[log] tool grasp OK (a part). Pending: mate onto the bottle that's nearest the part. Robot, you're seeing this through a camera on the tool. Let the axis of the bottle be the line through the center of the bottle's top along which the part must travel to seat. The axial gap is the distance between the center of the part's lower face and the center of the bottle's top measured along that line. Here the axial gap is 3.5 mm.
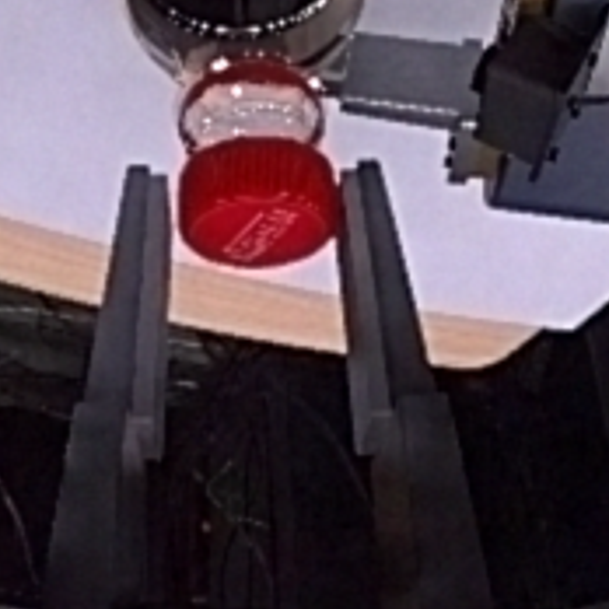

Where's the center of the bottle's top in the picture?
(254, 172)

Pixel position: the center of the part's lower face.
(256, 179)

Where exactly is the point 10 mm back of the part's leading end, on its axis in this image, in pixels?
(258, 224)

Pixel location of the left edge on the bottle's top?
(189, 176)

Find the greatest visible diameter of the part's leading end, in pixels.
156 px

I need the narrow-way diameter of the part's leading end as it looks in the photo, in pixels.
87 px

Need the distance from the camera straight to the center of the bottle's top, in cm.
15.7 cm

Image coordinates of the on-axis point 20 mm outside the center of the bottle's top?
(259, 256)

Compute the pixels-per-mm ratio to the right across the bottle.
5.1

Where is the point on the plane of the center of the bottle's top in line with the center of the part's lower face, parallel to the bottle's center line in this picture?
(255, 165)

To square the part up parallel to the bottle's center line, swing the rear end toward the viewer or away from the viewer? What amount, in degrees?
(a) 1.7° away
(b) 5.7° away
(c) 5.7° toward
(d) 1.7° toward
c

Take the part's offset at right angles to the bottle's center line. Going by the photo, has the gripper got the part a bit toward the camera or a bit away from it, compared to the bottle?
A bit toward the camera, 2 mm.

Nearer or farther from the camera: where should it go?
farther
